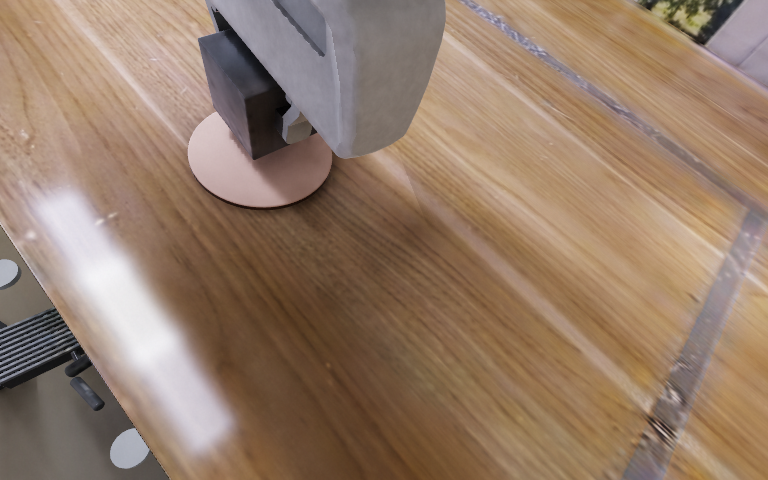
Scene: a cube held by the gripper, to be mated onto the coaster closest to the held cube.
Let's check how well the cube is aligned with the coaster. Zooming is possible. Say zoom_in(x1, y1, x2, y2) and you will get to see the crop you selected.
zoom_in(150, 10, 400, 260)
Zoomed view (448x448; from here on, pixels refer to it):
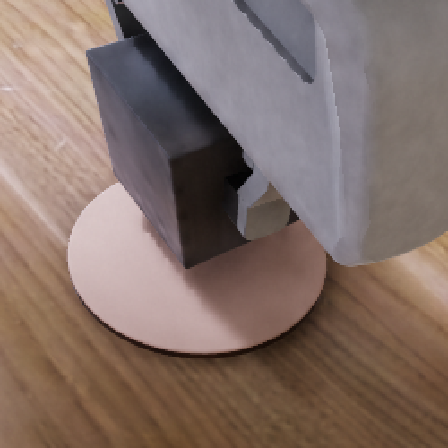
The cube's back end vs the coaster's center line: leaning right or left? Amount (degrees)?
left, 1 degree
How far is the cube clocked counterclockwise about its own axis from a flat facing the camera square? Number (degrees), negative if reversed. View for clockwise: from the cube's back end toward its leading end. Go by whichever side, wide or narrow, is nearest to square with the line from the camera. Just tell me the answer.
28
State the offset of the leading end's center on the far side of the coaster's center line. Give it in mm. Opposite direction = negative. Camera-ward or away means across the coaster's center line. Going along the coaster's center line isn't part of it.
14
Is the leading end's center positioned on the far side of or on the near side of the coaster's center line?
far side
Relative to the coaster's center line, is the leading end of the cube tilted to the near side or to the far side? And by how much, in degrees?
far side, 4 degrees
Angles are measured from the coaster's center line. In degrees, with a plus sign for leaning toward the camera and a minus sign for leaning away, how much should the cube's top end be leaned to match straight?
-4°
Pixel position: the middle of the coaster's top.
(202, 250)
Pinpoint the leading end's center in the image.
(214, 195)
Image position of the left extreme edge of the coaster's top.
(65, 248)
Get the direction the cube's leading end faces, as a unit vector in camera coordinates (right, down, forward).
[-0.20, 0.45, 0.87]
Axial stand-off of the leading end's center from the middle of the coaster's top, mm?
16 mm
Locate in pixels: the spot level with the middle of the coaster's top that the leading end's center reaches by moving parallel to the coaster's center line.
(215, 225)
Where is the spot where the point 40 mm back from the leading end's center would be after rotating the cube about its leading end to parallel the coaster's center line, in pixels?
(210, 106)
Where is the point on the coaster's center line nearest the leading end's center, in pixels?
(201, 221)
